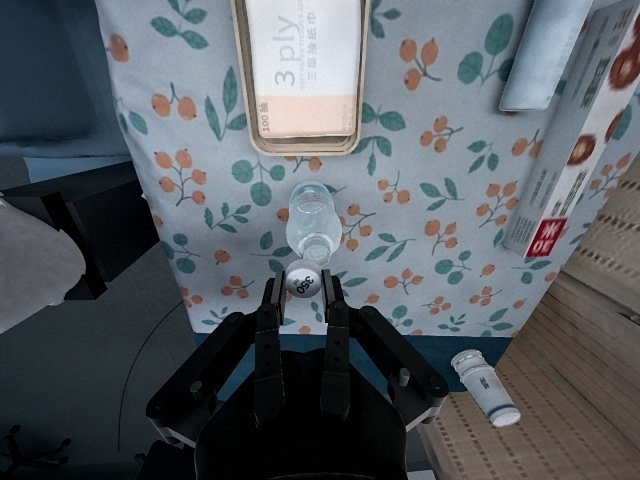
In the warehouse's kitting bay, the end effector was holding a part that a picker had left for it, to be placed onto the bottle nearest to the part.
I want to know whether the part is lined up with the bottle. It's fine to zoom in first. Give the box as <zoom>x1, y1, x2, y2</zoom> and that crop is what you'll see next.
<zoom>260, 230, 360, 330</zoom>
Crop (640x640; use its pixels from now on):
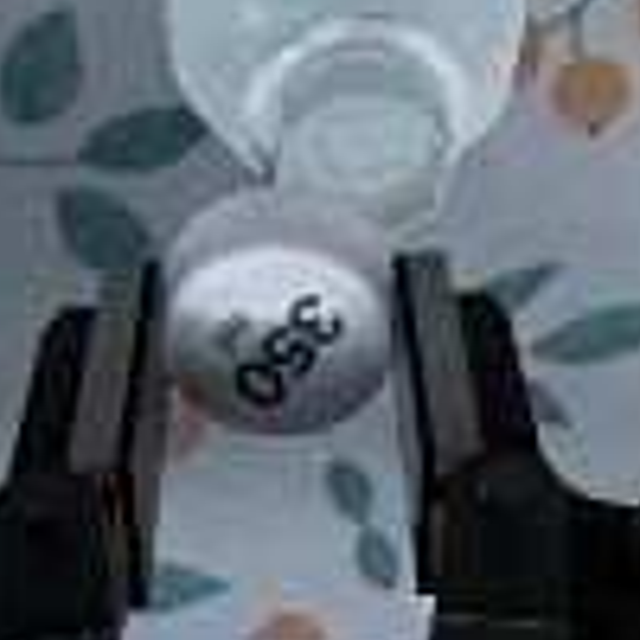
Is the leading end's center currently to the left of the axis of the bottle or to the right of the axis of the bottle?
Left
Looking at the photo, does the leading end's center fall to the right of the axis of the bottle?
No
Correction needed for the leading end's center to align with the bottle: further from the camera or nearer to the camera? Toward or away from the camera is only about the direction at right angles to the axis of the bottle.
Nearer
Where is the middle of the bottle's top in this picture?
(364, 171)
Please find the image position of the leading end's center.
(282, 279)
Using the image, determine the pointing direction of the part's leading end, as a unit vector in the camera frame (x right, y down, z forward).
[-0.01, -0.46, 0.89]
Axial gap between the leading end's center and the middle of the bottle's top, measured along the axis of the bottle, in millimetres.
7 mm
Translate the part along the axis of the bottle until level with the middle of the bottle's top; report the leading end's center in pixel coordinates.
(281, 247)
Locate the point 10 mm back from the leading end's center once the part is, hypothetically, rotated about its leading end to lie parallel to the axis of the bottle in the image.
(282, 327)
